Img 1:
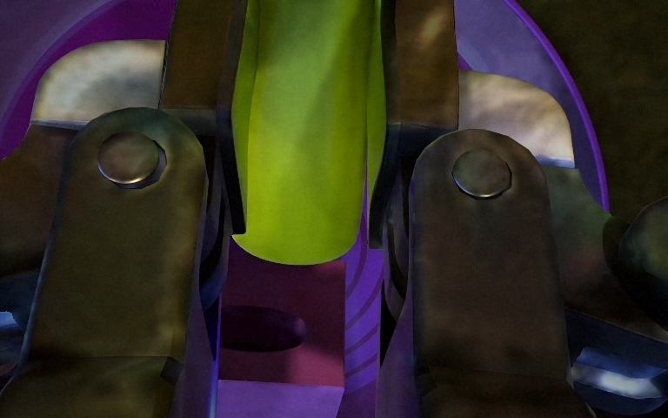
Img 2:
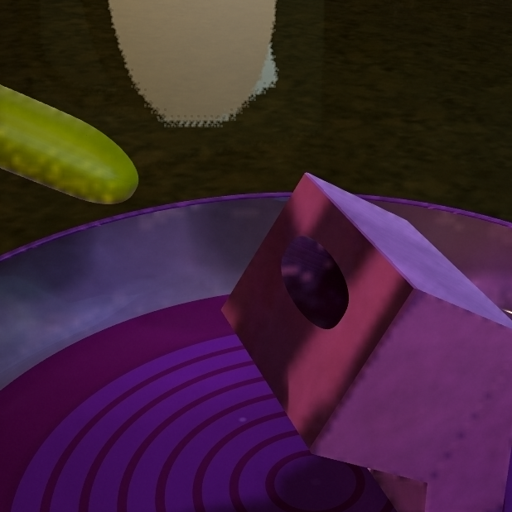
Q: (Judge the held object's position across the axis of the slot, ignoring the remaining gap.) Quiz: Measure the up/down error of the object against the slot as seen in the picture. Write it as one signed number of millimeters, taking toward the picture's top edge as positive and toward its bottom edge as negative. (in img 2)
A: +4.5 mm
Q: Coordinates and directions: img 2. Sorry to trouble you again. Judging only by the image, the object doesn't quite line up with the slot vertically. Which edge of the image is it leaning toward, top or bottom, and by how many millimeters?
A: Top, 4.5 mm
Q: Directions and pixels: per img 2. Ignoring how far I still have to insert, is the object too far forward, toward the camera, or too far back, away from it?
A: It's too far back.
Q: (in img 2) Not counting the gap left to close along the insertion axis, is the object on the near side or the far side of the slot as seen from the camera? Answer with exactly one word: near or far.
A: far
